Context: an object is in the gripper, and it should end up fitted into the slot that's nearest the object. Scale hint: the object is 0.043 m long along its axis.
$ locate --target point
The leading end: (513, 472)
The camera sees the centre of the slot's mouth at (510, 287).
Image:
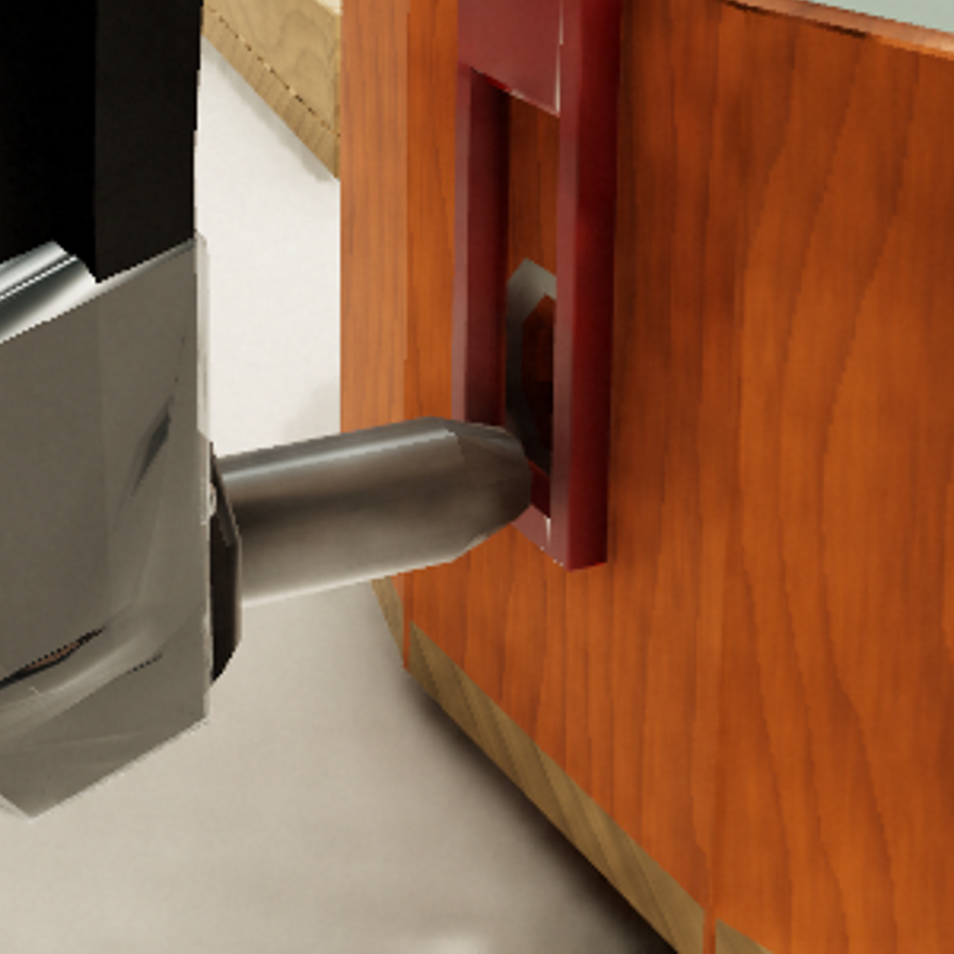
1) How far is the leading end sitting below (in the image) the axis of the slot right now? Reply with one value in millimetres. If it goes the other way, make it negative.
11.1
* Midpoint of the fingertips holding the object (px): (36, 713)
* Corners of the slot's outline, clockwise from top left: (474, 78), (554, 117), (547, 502), (470, 441)
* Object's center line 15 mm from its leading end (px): (289, 519)
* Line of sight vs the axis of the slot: 62.9°
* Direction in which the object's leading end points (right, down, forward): [0.87, -0.07, 0.49]
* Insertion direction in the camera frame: [0.88, -0.08, 0.48]
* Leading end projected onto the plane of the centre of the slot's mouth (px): (539, 466)
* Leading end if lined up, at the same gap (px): (484, 291)
